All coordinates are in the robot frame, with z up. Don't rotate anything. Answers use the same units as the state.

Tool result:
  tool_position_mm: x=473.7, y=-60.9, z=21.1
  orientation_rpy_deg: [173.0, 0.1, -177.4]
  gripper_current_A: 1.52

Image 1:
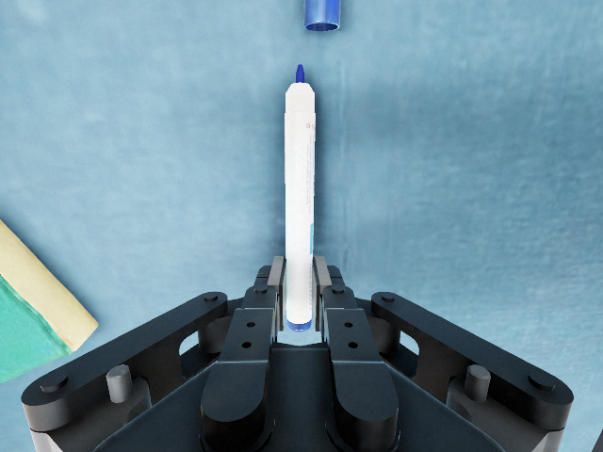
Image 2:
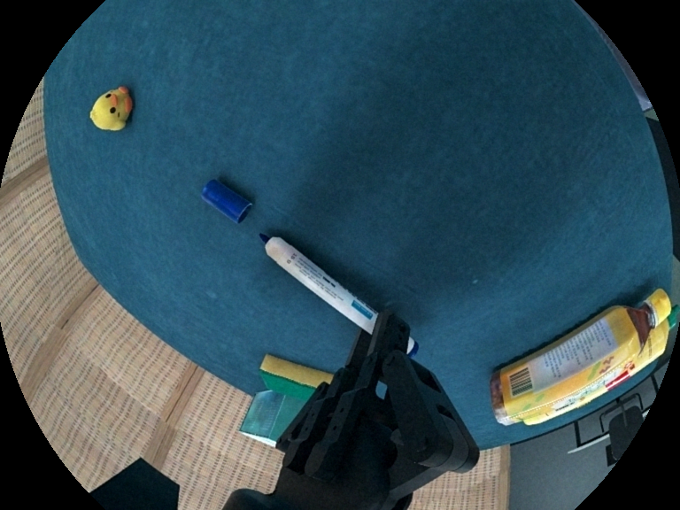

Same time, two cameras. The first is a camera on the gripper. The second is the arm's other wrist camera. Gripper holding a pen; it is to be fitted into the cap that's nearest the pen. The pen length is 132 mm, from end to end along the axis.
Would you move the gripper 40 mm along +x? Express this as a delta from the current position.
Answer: x=40.0, y=0.0, z=0.0
